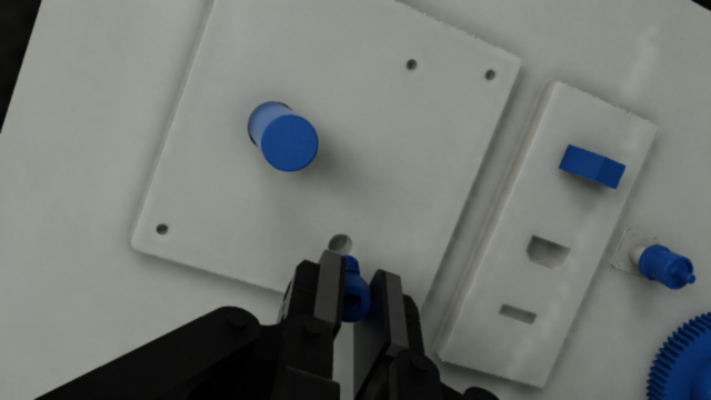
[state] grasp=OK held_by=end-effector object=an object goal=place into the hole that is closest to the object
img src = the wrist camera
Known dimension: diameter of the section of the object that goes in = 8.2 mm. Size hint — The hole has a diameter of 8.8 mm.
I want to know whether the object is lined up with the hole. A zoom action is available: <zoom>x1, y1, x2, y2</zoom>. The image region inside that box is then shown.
<zoom>300, 200, 420, 320</zoom>
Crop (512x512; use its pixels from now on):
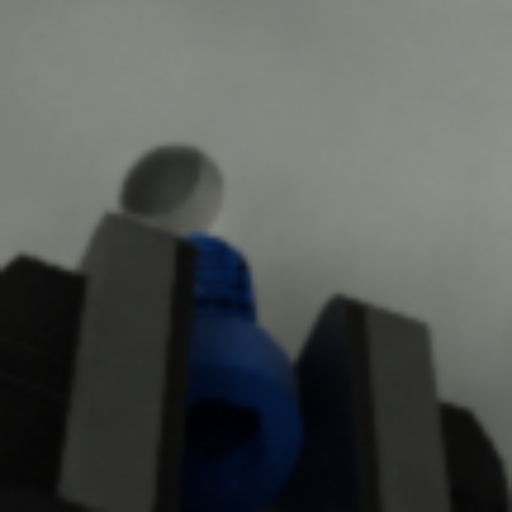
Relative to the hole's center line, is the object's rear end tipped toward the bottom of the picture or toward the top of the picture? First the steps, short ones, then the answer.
Leading end at (199, 279)
20 mm back along its center line: (209, 392)
If it were straight, that would be at (259, 365)
The difference has a component of 24.4 px toward the bottom of the picture
At about 12.94 px/mm, that's 24.4 / 12.94 = 1.9 mm
Its rear end leans asin(1.9 / 20) = 5° that way, so its leading end points toward the top of the picture
So: down
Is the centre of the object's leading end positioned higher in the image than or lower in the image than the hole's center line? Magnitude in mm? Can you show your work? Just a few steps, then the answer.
Leading end at (199, 279), hole at (173, 196)
Gap along the axis ≈ 16.7 mm
Pushed straight in, it lands at (156, 217)
Its miss has a component of 19.6 px toward the bottom of the picture
Scale that way ≈ 11.22 px/mm
Offset = 19.6 / 11.22 = 1.7 mm
So: lower, 1.7 mm
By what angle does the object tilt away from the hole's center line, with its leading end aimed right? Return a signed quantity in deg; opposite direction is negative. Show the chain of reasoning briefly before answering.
Leading end at (199, 279)
20 mm back along its center line: (209, 392)
If it were straight, that would be at (259, 365)
The difference has a component of 48.5 px left
At about 13.4 px/mm, that's 48.5 / 13.4 = 3.6 mm
Its rear end leans asin(3.6 / 20) = 10° that way, so its leading end points right
So: 10
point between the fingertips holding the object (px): (212, 421)
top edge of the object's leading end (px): (199, 231)
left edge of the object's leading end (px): (147, 279)
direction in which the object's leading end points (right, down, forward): [-0.05, -0.32, 0.95]
